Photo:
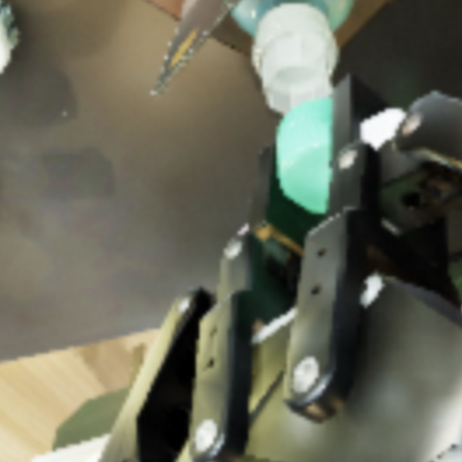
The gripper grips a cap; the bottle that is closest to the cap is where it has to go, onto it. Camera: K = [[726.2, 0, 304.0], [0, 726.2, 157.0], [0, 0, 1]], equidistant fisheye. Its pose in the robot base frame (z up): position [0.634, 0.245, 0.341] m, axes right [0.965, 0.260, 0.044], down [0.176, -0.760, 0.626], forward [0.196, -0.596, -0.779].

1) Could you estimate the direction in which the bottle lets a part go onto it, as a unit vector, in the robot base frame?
[0.00, 0.00, -1.00]

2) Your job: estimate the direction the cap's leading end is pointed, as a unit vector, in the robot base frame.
[-0.01, -0.01, -1.00]

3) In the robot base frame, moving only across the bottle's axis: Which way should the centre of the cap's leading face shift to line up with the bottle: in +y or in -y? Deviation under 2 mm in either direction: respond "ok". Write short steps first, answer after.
Move right ≈ -6.0 mm, along [0.94, 0.33, 0.00]
Move away from the camera ≈ -5.5 mm, along [0.33, -0.94, 0.00]
y: -6.0 × 0.33 + -5.5 × -0.94 = 3.2 mm
Final answer: +y

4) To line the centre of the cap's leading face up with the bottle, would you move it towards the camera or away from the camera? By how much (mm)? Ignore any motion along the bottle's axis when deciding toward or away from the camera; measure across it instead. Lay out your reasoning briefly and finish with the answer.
Leading end at [322, 134], bottle at [297, 89]
Gap along the axis ≈ 15.6 mm
Pushed straight on, it lands at [318, 102]
Its miss has a component of 15.5 px away from the camera
Scale that way ≈ 2.83 px/mm
Offset = 15.5 / 2.83 = 5.5 mm
Final answer: Towards, 5.5 mm

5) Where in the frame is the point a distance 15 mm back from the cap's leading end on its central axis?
[326, 168]

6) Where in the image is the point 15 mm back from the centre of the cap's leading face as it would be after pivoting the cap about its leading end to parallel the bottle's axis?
[325, 169]
